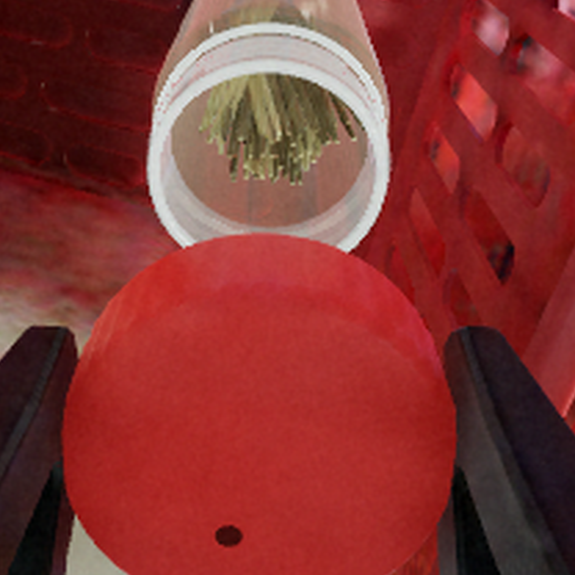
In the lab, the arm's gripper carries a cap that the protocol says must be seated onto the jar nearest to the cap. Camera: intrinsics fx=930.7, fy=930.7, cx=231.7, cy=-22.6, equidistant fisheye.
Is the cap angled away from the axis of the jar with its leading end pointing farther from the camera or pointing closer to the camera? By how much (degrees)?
9 degrees farther

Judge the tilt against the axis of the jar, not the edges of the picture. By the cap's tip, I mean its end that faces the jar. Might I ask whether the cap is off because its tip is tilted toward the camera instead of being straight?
No
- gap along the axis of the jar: 32.0 mm
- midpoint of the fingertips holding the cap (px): [260, 363]
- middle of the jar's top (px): [267, 176]
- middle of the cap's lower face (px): [259, 400]

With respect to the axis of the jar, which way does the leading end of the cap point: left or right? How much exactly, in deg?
1 degree left

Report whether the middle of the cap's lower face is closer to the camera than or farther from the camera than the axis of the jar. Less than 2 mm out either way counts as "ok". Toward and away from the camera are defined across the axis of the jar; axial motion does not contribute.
farther

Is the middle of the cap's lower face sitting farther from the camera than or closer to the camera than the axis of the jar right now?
farther
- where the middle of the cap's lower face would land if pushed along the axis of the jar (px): [265, 273]
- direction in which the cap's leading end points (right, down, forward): [0.03, -0.03, 1.00]
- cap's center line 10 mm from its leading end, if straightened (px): [256, 453]
